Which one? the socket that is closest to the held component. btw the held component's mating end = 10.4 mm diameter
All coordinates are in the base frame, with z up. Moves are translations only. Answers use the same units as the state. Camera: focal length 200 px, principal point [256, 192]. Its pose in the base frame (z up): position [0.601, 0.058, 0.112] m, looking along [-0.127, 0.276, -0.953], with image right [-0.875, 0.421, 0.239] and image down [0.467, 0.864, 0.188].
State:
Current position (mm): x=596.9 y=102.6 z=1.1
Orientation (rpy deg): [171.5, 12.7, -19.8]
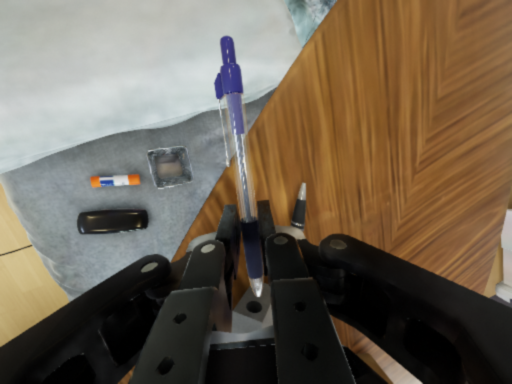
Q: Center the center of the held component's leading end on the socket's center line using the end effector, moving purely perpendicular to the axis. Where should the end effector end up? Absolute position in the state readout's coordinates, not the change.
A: x=597.9 y=102.0 z=-1.9
